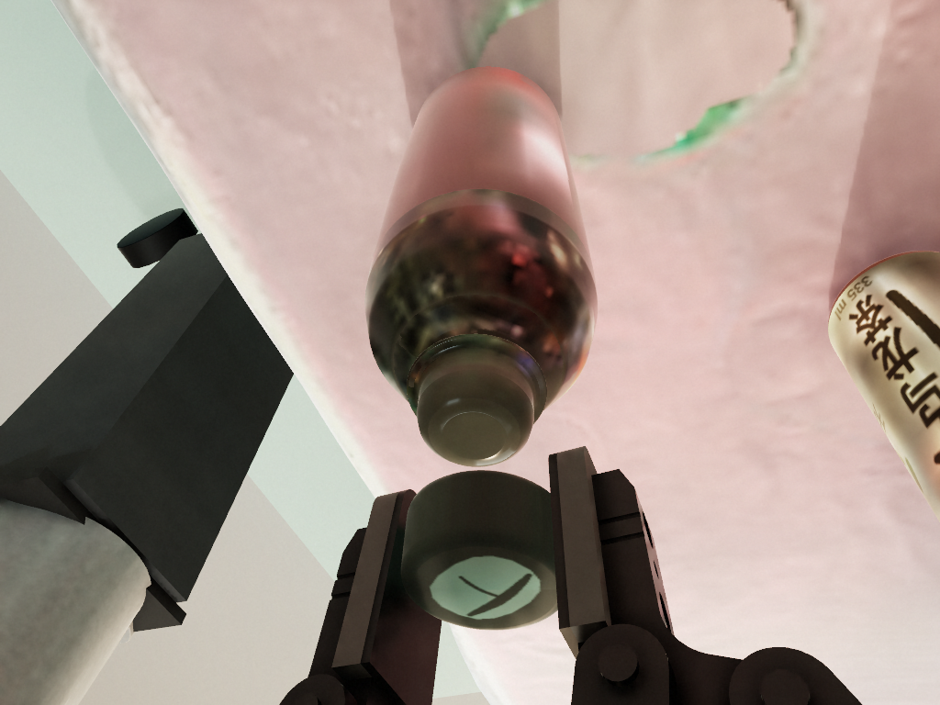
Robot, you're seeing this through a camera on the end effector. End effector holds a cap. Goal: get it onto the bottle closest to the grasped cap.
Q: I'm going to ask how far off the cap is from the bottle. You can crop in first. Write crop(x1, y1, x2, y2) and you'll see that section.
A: crop(340, 340, 640, 640)
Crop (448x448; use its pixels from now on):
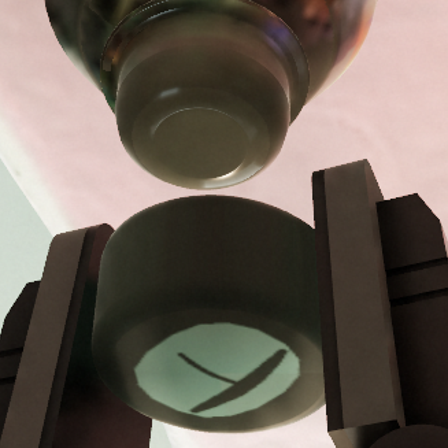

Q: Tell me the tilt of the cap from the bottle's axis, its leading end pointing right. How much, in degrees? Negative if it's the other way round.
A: -1

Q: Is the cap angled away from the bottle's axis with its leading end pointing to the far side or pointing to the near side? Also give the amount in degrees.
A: near side, 2°

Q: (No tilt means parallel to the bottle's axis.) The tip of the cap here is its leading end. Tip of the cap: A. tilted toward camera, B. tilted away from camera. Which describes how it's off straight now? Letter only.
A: A

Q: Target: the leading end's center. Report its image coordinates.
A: [220, 265]

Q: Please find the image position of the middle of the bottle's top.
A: [199, 144]

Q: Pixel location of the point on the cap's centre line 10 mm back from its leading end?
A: [217, 333]

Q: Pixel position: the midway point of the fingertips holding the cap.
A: [230, 280]

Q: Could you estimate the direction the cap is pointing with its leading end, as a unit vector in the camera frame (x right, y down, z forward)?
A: [0.06, -0.60, 0.80]

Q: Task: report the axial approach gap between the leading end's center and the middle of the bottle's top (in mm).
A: 22.3 mm

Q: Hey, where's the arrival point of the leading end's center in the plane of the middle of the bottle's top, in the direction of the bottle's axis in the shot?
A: [227, 144]
